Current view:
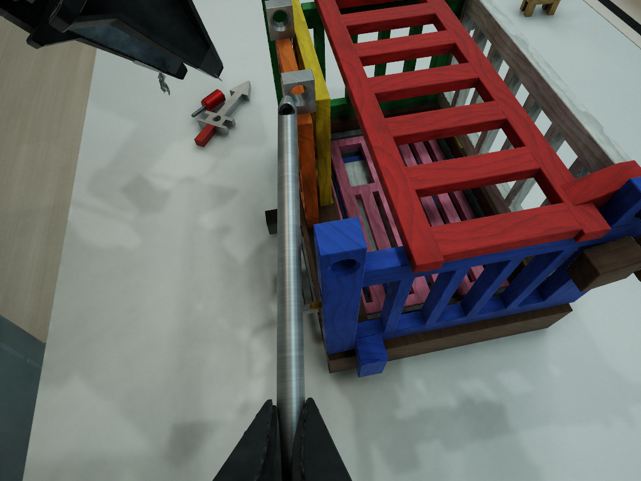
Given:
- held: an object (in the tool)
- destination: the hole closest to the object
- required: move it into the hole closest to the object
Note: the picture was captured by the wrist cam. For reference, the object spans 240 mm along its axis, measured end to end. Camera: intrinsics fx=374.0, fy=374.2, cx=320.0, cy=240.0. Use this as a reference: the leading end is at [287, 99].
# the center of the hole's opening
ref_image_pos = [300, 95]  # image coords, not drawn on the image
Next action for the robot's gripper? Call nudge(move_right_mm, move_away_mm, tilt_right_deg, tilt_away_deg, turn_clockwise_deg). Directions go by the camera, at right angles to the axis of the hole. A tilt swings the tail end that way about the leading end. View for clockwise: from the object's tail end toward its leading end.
nudge(5.8, 5.2, 9, -4, 0)
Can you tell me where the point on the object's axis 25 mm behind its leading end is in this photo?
[287, 144]
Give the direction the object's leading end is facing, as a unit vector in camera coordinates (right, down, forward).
[-0.05, -0.89, 0.46]
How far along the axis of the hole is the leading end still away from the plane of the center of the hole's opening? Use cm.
0.7 cm
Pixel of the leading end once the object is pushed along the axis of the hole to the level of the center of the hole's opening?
[284, 88]
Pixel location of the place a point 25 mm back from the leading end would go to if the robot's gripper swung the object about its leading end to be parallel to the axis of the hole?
[296, 139]
